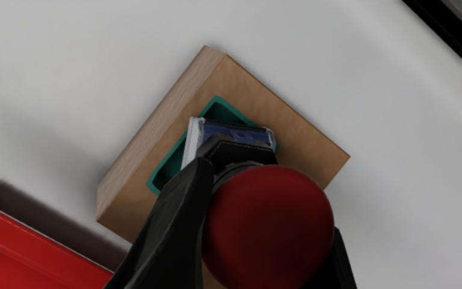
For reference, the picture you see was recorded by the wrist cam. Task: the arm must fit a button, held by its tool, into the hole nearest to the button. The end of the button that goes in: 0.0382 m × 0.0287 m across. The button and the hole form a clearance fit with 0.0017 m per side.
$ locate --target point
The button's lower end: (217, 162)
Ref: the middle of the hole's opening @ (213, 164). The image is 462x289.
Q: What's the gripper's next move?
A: Twist the button 28 deg clockwise, as seen from its back end. Shift the button 1.2 mm to the left and 1.4 mm toward the bottom of the picture. Then push it straight in.

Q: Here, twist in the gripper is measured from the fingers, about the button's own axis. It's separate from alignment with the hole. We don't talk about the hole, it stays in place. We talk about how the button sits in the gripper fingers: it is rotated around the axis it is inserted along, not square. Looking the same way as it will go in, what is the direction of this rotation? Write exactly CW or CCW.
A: CCW

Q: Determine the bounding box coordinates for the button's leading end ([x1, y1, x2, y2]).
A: [175, 116, 260, 206]

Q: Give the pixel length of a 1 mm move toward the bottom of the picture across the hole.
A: 2.4

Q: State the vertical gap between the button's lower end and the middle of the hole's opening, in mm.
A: 2.5

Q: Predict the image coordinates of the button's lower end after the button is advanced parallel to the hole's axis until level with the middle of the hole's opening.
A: (216, 160)

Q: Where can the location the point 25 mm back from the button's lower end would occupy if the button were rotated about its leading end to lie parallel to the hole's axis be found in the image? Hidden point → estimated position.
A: (231, 182)
